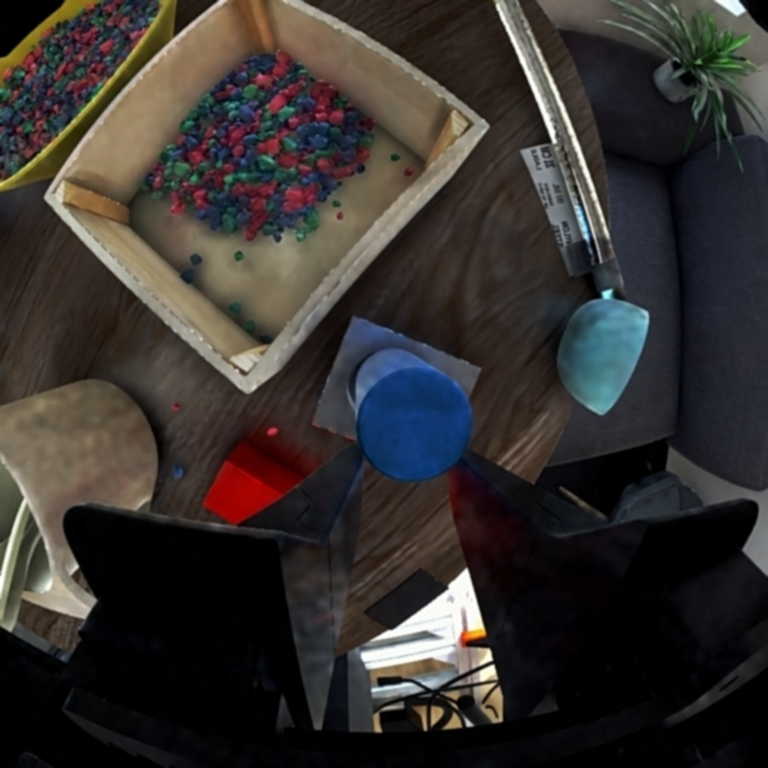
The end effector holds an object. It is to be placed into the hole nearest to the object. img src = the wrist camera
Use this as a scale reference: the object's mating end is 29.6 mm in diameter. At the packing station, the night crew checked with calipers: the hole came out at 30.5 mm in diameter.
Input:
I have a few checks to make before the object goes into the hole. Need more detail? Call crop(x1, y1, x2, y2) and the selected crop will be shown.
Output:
crop(300, 310, 470, 480)
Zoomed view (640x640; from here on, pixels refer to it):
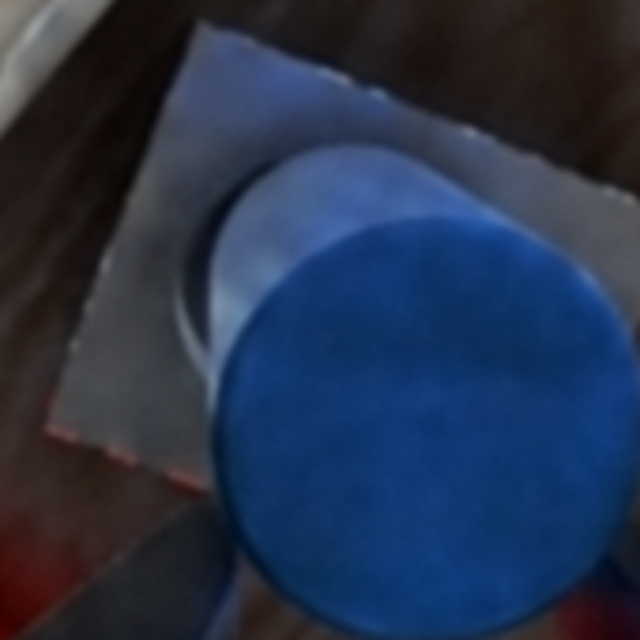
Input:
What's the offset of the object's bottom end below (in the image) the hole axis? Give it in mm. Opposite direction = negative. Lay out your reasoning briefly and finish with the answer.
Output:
Leading end at (349, 284), hole at (319, 297)
Gap along the axis ≈ 2.4 mm
Pushed straight in, it lands at (347, 280)
Its miss has a component of 17.2 px toward the top of the picture
Scale that way ≈ 9.18 px/mm
Offset = 17.2 / 9.18 = 1.9 mm
Final answer: -1.9
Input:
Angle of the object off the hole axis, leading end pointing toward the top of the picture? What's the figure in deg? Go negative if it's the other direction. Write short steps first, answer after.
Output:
Leading end at (349, 284)
50 mm back along its center line: (418, 401)
If it were straight, that would be at (421, 408)
The difference has a component of 7.0 px toward the top of the picture
At about 13.47 px/mm, that's 7.0 / 13.47 = 0.5 mm
Its rear end leans asin(0.5 / 50) = 1° that way, so its leading end points toward the bottom of the picture
Final answer: -1
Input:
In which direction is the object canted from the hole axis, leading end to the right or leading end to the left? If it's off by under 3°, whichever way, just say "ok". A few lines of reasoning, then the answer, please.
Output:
Leading end at (349, 284)
50 mm back along its center line: (418, 401)
If it were straight, that would be at (421, 408)
The difference has a component of 3.2 px to the left
At about 13.81 px/mm, that's 3.2 / 13.81 = 0.2 mm
Its rear end leans asin(0.2 / 50) = 0° that way
Final answer: ok
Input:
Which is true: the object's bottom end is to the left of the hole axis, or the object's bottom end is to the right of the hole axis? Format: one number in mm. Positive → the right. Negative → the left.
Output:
3.0
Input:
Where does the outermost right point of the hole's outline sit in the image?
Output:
(459, 295)
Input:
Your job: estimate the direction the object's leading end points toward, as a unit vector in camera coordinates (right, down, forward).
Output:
[-0.07, -0.16, 0.98]
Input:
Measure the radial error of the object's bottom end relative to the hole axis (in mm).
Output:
3.6
